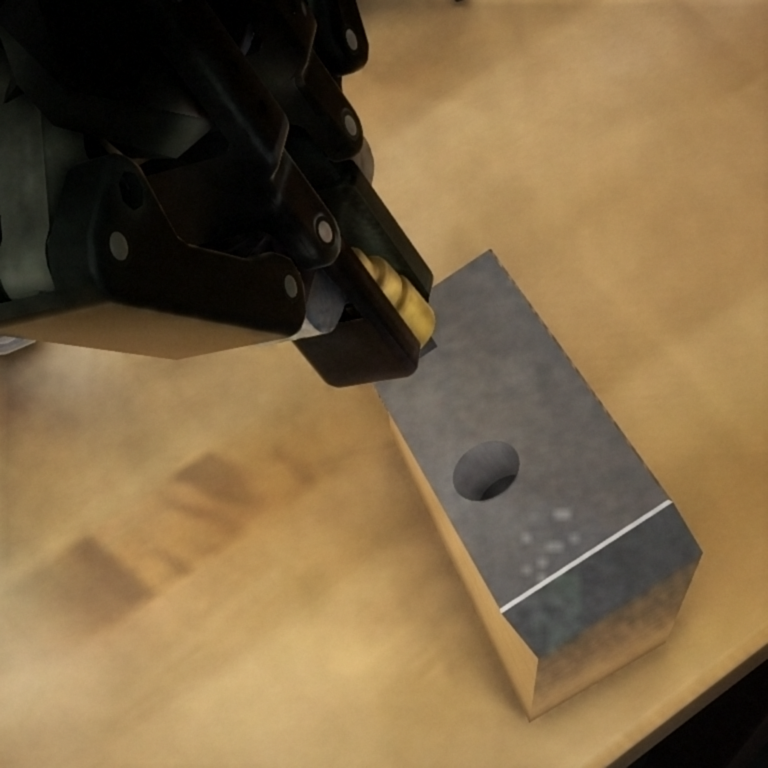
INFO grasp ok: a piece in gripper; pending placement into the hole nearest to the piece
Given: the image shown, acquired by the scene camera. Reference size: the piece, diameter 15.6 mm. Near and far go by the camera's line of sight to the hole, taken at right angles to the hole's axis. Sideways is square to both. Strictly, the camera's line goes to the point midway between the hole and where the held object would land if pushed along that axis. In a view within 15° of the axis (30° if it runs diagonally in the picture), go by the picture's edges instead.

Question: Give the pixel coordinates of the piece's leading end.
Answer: [403, 333]

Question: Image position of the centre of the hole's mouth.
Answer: [485, 470]

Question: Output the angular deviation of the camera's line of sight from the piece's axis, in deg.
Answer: 49°

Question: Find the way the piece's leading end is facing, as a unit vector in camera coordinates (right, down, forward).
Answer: [0.49, 0.55, 0.67]

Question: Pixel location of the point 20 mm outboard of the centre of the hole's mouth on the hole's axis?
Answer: [450, 421]

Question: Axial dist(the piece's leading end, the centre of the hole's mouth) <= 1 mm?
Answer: no

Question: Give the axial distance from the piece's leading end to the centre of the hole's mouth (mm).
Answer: 46 mm

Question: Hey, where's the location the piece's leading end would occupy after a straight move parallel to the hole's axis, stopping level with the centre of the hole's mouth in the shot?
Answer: [489, 453]

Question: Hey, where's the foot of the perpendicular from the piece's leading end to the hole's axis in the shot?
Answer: [398, 351]

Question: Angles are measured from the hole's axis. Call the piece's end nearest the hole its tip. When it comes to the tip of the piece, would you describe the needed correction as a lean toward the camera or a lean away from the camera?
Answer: Away

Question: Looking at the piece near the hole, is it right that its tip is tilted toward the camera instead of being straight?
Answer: Yes

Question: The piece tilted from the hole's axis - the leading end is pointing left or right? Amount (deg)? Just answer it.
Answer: right, 3°

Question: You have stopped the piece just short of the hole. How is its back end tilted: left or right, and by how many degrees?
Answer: Left, 3°

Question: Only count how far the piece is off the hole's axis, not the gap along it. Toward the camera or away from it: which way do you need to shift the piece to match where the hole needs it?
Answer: Toward

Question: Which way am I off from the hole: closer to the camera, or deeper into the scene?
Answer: Deeper into the scene.

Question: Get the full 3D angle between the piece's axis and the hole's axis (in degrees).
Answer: 4°
